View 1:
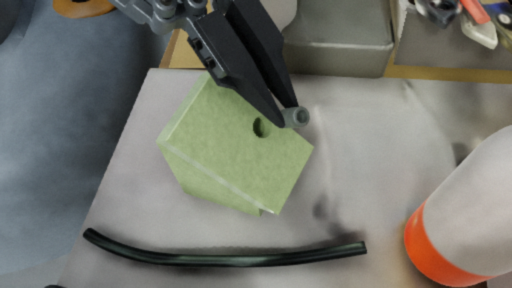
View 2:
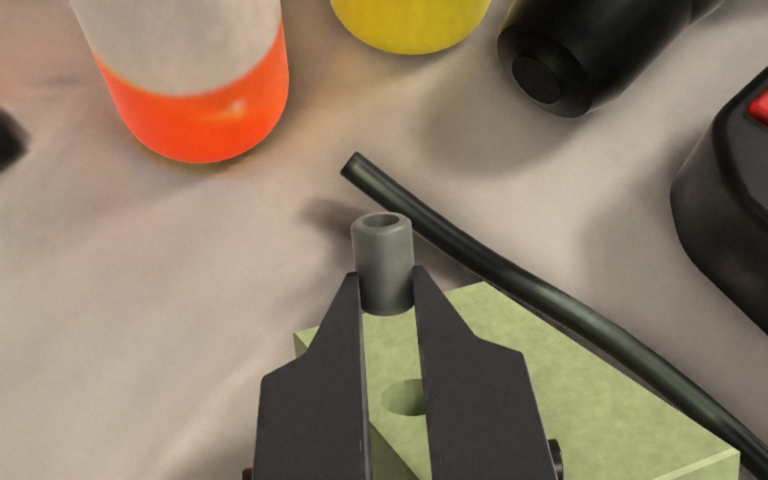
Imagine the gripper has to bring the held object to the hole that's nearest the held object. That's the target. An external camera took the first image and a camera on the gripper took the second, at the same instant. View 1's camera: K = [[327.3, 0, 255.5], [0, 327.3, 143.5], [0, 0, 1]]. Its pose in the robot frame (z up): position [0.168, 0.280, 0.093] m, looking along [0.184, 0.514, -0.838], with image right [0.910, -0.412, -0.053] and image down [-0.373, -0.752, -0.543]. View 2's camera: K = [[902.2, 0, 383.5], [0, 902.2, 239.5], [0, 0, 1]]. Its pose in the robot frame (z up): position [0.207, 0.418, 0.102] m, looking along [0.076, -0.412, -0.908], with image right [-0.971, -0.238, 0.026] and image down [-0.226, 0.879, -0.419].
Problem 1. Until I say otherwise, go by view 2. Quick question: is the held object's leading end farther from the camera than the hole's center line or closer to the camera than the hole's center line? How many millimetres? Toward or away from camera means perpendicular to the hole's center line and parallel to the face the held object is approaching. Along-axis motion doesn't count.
1.8 mm closer

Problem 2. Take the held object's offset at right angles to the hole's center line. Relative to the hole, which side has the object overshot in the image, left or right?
Left

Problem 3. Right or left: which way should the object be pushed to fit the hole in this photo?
It should be pushed to the right.
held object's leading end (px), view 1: [284, 118]
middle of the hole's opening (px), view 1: [262, 127]
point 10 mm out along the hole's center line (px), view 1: [272, 126]
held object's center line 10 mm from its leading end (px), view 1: [296, 117]
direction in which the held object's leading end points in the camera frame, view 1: [-0.47, -0.01, 0.88]
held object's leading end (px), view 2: [388, 305]
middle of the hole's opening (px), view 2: [415, 396]
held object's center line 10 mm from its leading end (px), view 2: [383, 248]
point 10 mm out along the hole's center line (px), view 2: [411, 345]
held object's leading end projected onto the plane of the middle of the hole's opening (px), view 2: [396, 403]
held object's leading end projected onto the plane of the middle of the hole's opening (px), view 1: [265, 120]
